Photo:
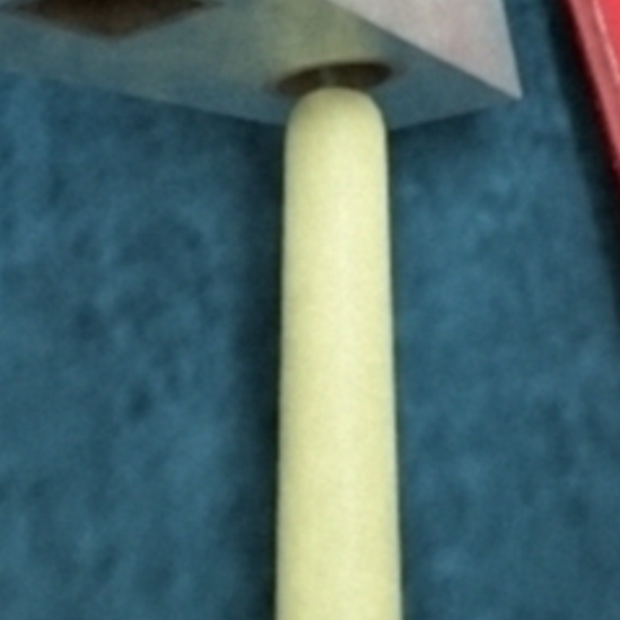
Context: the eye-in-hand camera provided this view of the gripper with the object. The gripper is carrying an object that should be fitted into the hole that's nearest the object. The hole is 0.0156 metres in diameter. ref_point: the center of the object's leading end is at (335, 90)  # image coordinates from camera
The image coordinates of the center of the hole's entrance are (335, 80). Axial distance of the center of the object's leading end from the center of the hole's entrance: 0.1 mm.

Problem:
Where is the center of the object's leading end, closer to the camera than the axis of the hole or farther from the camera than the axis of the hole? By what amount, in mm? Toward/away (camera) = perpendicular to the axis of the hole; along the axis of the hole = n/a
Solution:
5 mm farther

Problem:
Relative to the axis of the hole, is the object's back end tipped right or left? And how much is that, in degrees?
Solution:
7 degrees left

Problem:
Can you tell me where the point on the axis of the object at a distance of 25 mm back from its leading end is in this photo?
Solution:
(336, 281)

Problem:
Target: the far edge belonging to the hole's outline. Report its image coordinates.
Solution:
(337, 94)

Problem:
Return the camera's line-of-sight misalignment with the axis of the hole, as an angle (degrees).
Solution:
75

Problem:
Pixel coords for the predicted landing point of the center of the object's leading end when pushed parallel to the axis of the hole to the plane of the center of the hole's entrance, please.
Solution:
(335, 90)

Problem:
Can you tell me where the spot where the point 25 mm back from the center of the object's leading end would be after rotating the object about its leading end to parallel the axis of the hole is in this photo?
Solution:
(361, 279)
